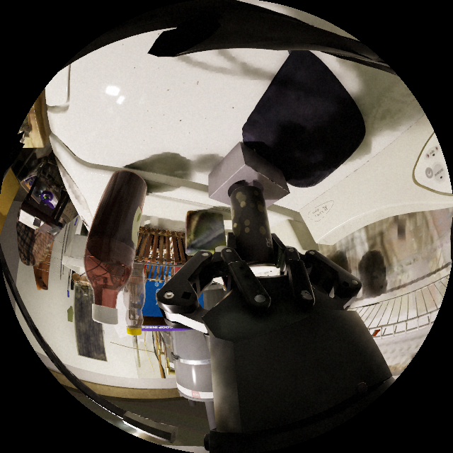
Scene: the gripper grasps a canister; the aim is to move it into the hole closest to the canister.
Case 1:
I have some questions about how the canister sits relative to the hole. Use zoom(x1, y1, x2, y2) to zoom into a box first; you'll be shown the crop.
zoom(160, 150, 310, 300)
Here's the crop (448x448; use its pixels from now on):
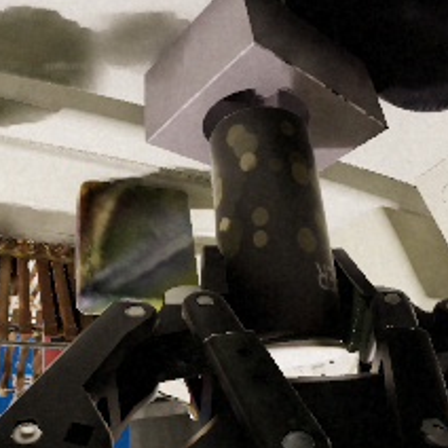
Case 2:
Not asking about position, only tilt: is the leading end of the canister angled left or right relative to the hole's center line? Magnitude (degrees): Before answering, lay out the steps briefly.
Leading end at (258, 135)
50 mm back along its center line: (276, 249)
If it were straight, that would be at (278, 248)
The difference has a component of 2.0 px left
At about 2.79 px/mm, that's 2.0 / 2.79 = 0.7 mm
Its back end leans asin(0.7 / 50) = 1° that way, so its leading end points right
Answer: Right, 1 degree
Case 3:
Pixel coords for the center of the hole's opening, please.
(256, 124)
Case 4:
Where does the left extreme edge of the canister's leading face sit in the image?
(210, 143)
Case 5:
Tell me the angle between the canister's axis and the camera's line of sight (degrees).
55 degrees
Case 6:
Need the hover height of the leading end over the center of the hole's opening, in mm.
7.1 mm
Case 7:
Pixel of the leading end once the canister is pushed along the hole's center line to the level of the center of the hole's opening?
(256, 121)
